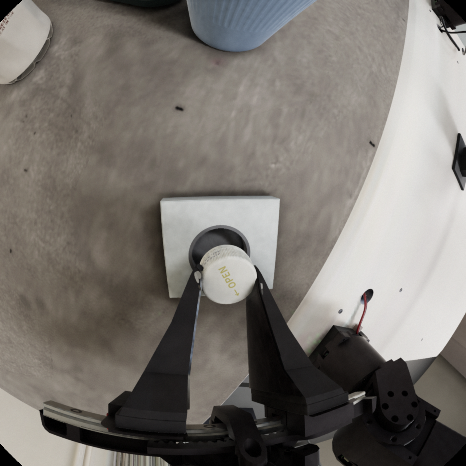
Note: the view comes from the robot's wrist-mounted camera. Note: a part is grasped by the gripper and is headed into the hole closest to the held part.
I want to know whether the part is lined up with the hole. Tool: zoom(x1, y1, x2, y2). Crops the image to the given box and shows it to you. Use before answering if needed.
zoom(150, 170, 270, 290)
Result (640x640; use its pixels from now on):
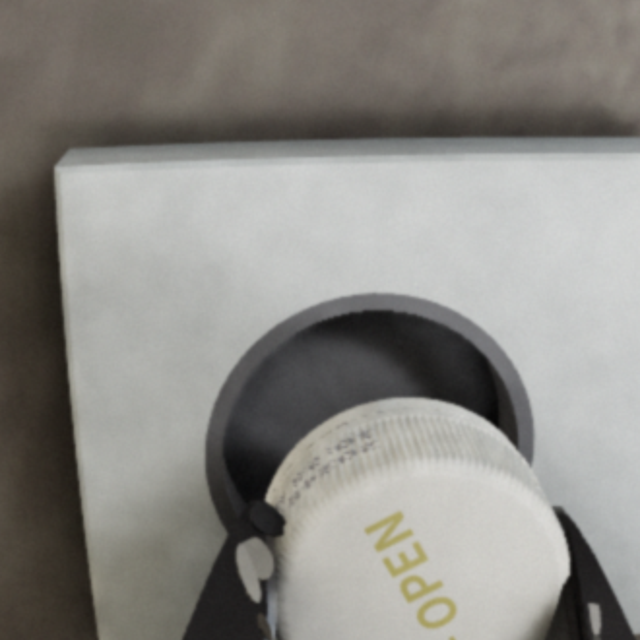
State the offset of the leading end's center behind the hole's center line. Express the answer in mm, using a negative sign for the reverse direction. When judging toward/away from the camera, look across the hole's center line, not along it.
4
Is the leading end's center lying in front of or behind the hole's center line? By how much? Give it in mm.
4 mm behind
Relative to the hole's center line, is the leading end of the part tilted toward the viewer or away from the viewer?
Toward
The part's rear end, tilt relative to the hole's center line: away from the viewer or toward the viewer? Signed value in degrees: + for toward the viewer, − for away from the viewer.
-2
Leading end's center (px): (399, 524)
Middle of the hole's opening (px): (372, 455)
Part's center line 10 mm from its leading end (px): (415, 572)
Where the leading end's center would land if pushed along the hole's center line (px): (382, 481)
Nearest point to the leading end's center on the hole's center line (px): (389, 497)
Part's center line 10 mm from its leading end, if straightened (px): (417, 567)
